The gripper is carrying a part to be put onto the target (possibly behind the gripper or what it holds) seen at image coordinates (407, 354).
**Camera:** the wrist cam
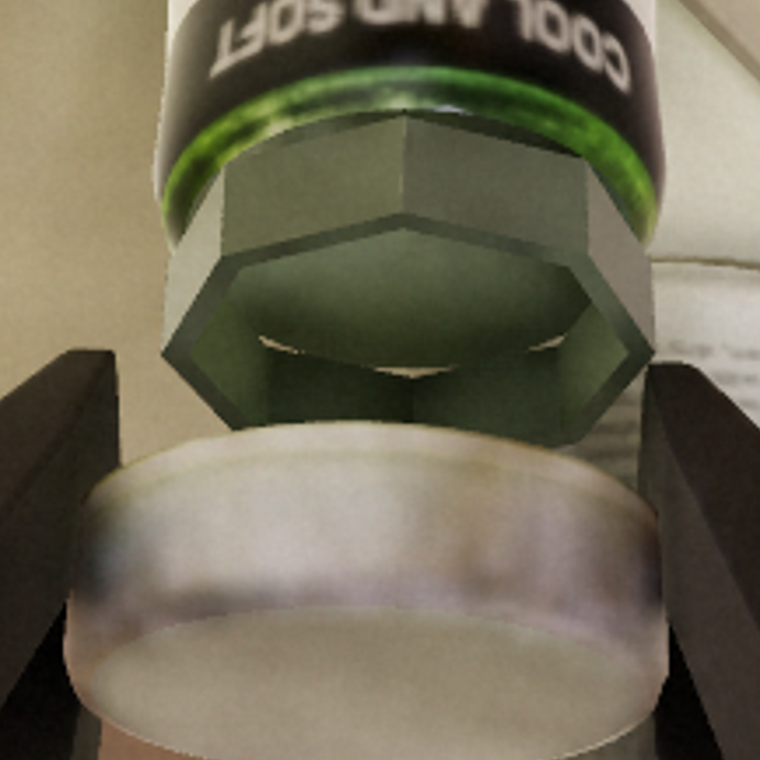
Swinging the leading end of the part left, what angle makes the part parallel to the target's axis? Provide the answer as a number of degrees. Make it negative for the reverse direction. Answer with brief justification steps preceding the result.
Leading end at [370, 534]
10 mm back along its center line: [364, 714]
If it were straight, that would be at [366, 705]
The difference has a component of 2.2 px left
At about 18.9 px/mm, that's 2.2 / 18.9 = 0.1 mm
Its rear end leans asin(0.1 / 10) = 1° that way, so its leading end points right
Final answer: 1
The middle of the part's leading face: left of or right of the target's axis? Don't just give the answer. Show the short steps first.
Leading end at [370, 534], target at [407, 354]
Gap along the axis ≈ 8.1 mm
Pushed straight on, it lands at [373, 406]
Its miss has a component of 33.8 px left
Scale that way ≈ 17.76 px/mm
Offset = 33.8 / 17.76 = 1.9 mm
Final answer: Left
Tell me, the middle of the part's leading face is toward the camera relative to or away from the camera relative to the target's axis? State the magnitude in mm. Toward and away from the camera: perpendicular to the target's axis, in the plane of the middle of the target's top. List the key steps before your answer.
Leading end at [370, 534], target at [407, 354]
Gap along the axis ≈ 8.1 mm
Pushed straight on, it lands at [373, 406]
Its miss has a component of 53.2 px away from the camera
Scale that way ≈ 9.34 px/mm
Offset = 53.2 / 9.34 = 5.7 mm
Final answer: Away, 5.7 mm
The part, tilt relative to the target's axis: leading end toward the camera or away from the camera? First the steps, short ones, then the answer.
Leading end at [370, 534]
10 mm back along its center line: [364, 714]
If it were straight, that would be at [366, 705]
The difference has a component of 10.6 px away from the camera
At about 8.17 px/mm, that's 10.6 / 8.17 = 1.3 mm
Its rear end leans asin(1.3 / 10) = 7° that way, so its leading end points toward the camera
Final answer: Toward
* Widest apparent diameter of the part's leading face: 590 px
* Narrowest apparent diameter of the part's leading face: 215 px
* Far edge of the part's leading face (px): [370, 632]
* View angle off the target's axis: 58°
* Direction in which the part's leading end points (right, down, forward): [0.02, -0.84, 0.54]
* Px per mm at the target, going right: 18.0
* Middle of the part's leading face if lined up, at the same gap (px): [406, 483]
